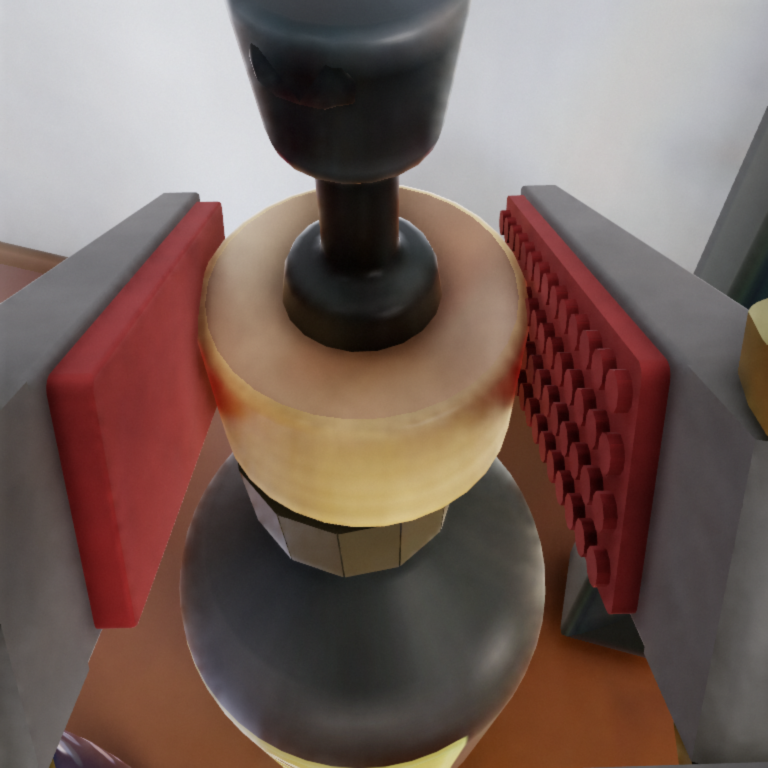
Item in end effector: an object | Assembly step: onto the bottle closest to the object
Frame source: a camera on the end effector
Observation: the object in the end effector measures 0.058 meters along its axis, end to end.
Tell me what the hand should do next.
Swing the object's top 6 degrees closer to the camera, pivoting on its lower end. Move the object 0.28 cm left. Then slide it straight on.
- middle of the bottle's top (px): (347, 422)
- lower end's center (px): (367, 402)
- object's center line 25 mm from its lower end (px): (361, 271)
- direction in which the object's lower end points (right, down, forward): [0.01, 0.59, 0.81]
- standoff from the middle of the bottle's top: 0.45 cm
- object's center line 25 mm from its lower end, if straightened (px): (361, 288)
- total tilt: 6 degrees
